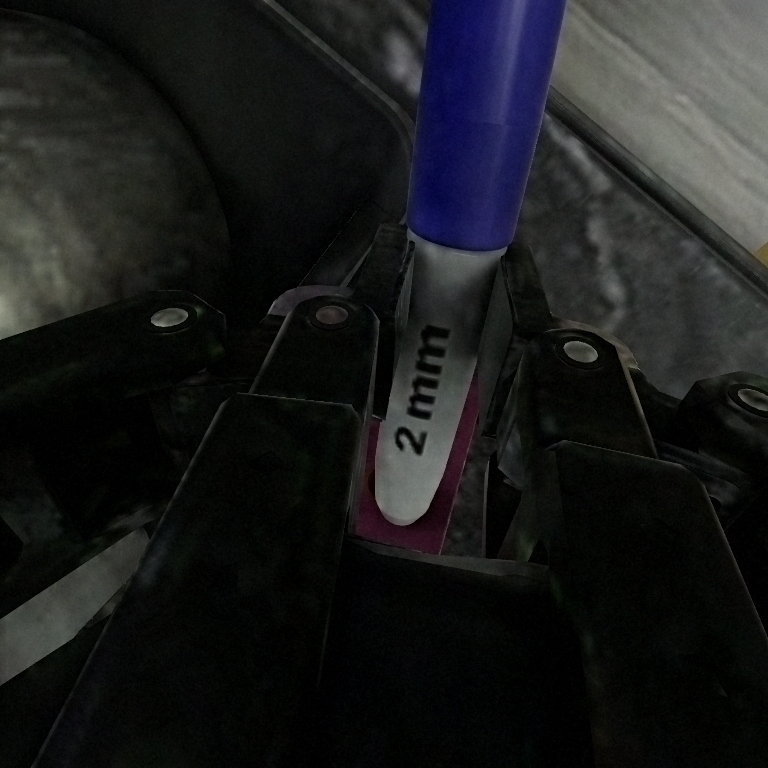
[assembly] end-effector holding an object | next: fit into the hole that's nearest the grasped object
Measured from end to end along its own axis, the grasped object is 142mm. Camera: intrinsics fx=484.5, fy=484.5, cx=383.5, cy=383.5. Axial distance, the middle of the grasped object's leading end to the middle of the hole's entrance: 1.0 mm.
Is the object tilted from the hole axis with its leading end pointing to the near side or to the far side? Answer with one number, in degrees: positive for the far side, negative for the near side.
4.7
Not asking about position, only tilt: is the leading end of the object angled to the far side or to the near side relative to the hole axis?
far side
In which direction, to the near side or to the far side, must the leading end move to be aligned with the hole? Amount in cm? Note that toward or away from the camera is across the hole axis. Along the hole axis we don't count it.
far side, 1.2 cm
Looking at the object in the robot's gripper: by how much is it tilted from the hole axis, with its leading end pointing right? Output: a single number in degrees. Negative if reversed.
-0.7
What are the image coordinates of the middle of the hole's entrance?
(401, 485)
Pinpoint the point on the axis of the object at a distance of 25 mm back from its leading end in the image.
(411, 450)
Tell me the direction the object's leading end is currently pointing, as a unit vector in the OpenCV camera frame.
[-0.11, 0.80, 0.59]
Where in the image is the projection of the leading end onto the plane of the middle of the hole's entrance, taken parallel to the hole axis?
(399, 514)
